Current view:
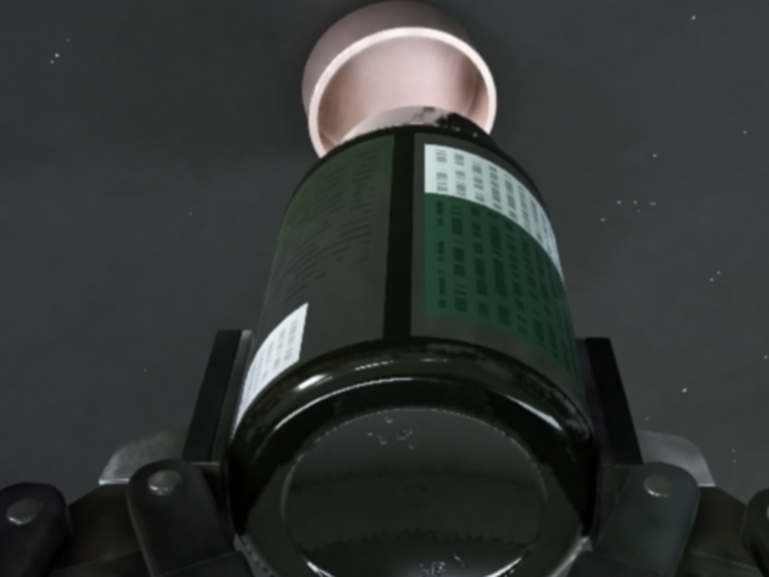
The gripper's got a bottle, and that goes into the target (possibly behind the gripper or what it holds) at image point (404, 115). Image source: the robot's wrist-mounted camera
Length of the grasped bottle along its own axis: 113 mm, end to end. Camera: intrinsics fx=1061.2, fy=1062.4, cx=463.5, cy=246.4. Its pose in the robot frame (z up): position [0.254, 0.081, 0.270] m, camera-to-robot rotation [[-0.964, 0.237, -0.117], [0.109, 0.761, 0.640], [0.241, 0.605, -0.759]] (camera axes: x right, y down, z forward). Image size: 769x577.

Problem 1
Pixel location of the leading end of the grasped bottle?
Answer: (418, 190)
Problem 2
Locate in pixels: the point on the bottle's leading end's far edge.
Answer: (444, 266)
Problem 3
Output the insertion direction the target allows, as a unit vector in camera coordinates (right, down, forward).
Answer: [-0.24, -0.60, 0.76]
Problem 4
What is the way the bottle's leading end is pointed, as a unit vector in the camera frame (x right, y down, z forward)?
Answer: [-0.03, -0.52, 0.85]
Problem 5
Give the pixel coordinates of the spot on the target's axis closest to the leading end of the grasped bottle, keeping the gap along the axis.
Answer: (429, 179)
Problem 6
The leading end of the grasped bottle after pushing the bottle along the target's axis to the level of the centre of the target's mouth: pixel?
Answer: (394, 125)
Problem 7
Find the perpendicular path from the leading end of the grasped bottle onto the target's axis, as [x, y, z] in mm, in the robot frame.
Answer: [-3.3, -2.6, 0.0]
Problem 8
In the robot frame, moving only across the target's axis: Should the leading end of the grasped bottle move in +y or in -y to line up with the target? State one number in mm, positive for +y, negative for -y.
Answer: -2.6
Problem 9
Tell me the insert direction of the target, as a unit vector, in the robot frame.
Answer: [0.00, 0.00, -1.00]
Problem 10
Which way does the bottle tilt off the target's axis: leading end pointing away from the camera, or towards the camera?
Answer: Away
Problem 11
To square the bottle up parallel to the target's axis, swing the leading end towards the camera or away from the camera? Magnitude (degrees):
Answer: Towards, 10.4°
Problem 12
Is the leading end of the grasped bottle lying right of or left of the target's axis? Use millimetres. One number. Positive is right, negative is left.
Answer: -3.7
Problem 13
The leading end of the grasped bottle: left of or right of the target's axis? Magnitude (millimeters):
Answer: Left, 3.7 mm
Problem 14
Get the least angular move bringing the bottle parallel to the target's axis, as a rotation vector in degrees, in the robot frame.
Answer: [-9, -11, 0]
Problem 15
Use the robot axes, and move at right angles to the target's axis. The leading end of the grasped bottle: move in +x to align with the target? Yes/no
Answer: No
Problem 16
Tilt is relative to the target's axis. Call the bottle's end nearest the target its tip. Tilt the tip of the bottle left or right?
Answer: Left
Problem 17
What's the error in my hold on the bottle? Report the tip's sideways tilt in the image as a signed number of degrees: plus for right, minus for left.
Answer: 9.5°
